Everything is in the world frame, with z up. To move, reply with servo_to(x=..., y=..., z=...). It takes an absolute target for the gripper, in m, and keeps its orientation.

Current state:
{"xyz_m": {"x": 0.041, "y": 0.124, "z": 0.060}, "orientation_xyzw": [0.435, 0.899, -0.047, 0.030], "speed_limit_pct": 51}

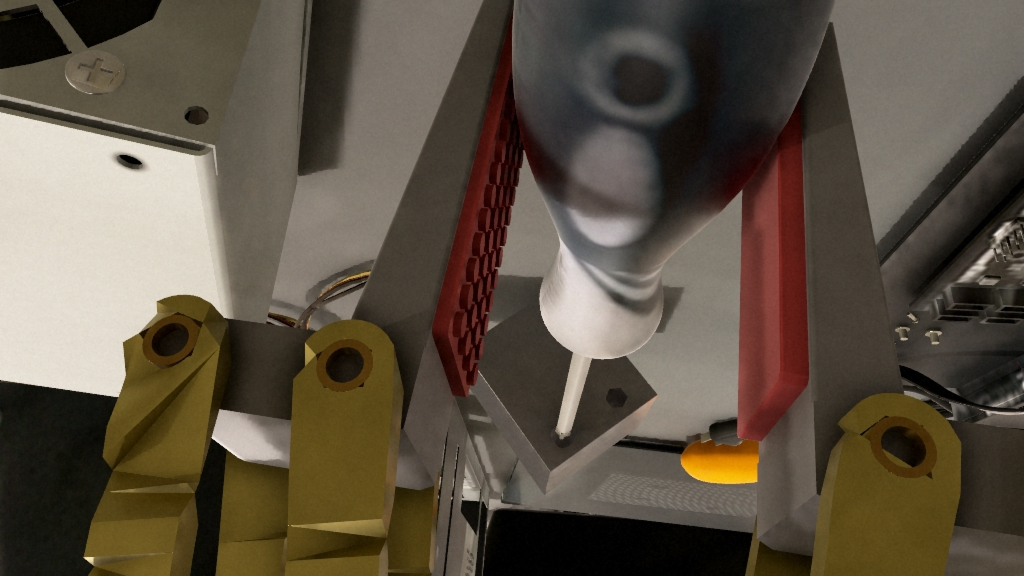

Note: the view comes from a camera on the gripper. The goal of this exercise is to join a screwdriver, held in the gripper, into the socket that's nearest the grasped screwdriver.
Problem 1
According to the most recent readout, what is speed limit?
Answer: 51%
